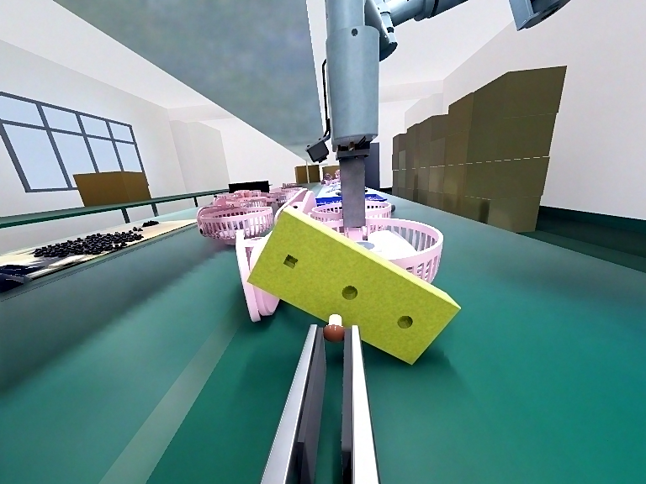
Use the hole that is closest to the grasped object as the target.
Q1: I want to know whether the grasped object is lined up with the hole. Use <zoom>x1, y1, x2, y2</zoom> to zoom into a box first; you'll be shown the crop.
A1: <zoom>280, 260, 380, 360</zoom>
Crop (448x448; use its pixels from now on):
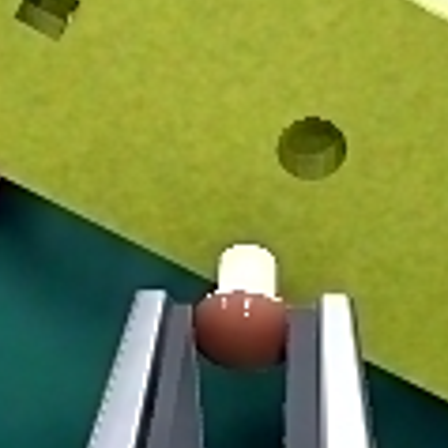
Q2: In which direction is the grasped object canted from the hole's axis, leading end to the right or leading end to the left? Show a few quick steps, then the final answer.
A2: Leading end at [248, 264]
10 mm back along its center line: [243, 334]
If it were straight, that would be at [250, 318]
The difference has a component of 8.2 px to the left
At about 8.87 px/mm, that's 8.2 / 8.87 = 0.9 mm
Its back end leans asin(0.9 / 10) = 5° that way, so its leading end points to the right
=> Right
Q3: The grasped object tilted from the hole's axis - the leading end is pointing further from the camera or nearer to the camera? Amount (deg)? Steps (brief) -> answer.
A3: If it were straight, the grasped object would be seen about 35° from end-on
It's seen about 49° from end-on
Its back end leans 49 - 35 = 14° further from the camera, so its leading end points nearer to the camera
=> Nearer, 14°
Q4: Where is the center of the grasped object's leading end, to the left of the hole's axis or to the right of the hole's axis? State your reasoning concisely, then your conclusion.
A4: Leading end at [248, 264], hole at [311, 149]
Gap along the axis ≈ 23.5 mm
Pushed straight in, it lands at [244, 164]
Its miss has a component of 68.5 px to the left
Scale that way ≈ 6.97 px/mm
Offset = 68.5 / 6.97 = 9.8 mm
=> Left
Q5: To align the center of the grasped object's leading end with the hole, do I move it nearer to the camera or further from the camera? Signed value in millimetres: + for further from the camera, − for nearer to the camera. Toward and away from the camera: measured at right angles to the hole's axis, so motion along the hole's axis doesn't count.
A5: -1.6
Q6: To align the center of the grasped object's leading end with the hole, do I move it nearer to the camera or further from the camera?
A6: Nearer
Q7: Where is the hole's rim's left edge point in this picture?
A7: [276, 152]
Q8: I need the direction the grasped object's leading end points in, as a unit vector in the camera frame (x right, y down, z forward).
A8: [0.10, -0.50, 0.86]
